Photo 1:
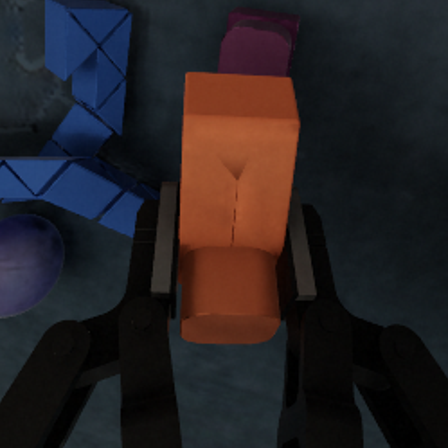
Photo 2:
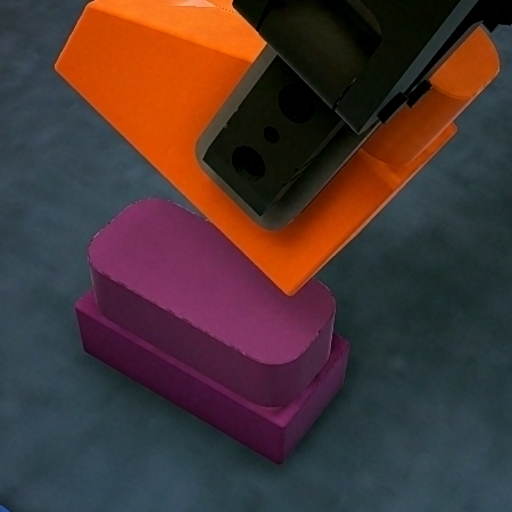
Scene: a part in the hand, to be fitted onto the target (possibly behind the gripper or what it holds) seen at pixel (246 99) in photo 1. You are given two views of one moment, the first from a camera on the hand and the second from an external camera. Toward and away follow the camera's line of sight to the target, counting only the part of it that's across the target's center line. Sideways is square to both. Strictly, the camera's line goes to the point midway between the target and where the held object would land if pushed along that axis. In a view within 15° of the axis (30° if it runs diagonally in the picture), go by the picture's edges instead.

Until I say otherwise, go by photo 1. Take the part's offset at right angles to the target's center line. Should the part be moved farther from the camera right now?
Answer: No
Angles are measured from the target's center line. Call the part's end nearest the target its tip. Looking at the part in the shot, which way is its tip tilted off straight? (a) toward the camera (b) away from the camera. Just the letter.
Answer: a
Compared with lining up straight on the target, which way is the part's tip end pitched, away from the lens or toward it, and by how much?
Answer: Toward the lens, 20°
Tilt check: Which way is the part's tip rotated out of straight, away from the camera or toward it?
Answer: The tip is rotated 20° toward the camera.
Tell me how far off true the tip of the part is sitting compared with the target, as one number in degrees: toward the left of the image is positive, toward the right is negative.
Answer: 19°
